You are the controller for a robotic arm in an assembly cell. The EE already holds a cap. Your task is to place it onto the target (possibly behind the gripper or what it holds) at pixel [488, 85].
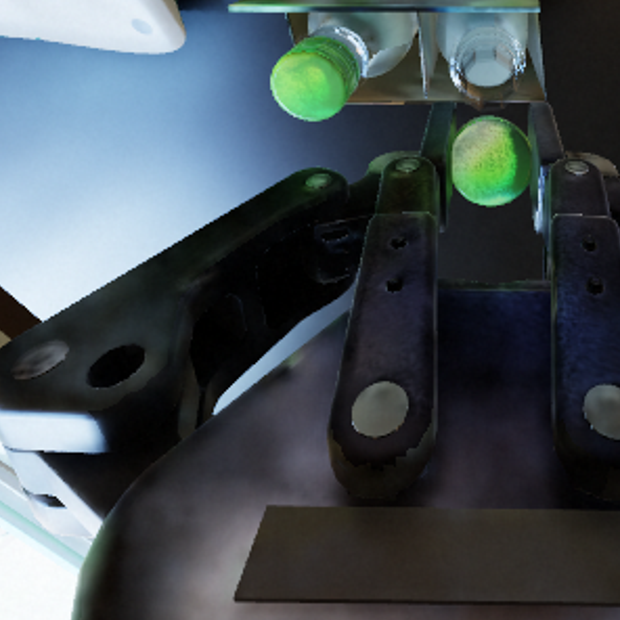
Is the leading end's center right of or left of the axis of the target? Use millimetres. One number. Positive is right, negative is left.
-1
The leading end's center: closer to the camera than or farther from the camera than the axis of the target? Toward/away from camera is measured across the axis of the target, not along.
Farther
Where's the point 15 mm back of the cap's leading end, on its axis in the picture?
(491, 161)
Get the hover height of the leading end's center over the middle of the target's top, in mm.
15 mm
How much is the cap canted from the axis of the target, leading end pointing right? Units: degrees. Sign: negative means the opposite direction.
-2.1
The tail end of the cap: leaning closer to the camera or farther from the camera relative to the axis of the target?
Closer
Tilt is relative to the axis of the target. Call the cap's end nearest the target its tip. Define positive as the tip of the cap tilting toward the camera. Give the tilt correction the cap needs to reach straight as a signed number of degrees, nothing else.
23.2
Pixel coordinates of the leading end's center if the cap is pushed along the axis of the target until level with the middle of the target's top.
(488, 134)
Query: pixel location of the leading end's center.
(489, 155)
